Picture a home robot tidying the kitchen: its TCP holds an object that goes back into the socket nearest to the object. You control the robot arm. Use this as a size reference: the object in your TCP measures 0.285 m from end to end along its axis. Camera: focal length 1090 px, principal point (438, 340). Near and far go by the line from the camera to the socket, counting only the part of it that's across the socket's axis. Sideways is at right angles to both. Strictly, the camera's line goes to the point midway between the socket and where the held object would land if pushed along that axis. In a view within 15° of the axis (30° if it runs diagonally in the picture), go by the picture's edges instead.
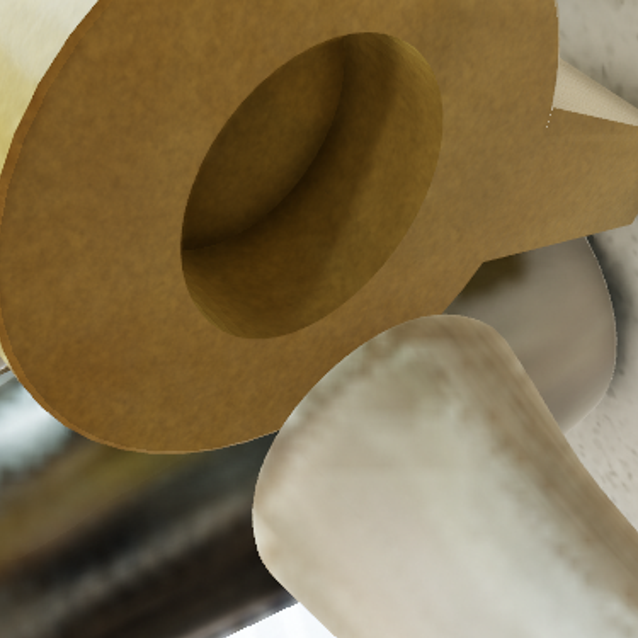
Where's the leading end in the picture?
(365, 434)

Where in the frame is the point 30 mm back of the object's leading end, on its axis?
(509, 585)

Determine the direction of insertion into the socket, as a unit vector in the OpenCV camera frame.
[-0.64, -0.58, 0.50]

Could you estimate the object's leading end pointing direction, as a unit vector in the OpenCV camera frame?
[-0.64, -0.59, 0.50]

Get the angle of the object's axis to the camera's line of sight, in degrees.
61°

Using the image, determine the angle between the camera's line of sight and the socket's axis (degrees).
50°

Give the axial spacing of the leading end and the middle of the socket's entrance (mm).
28 mm

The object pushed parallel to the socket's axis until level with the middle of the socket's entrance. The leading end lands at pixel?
(254, 319)

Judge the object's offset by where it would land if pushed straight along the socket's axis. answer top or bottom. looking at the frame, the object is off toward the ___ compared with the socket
bottom

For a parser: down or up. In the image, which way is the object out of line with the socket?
down

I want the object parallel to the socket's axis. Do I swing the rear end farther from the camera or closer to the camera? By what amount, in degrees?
0°
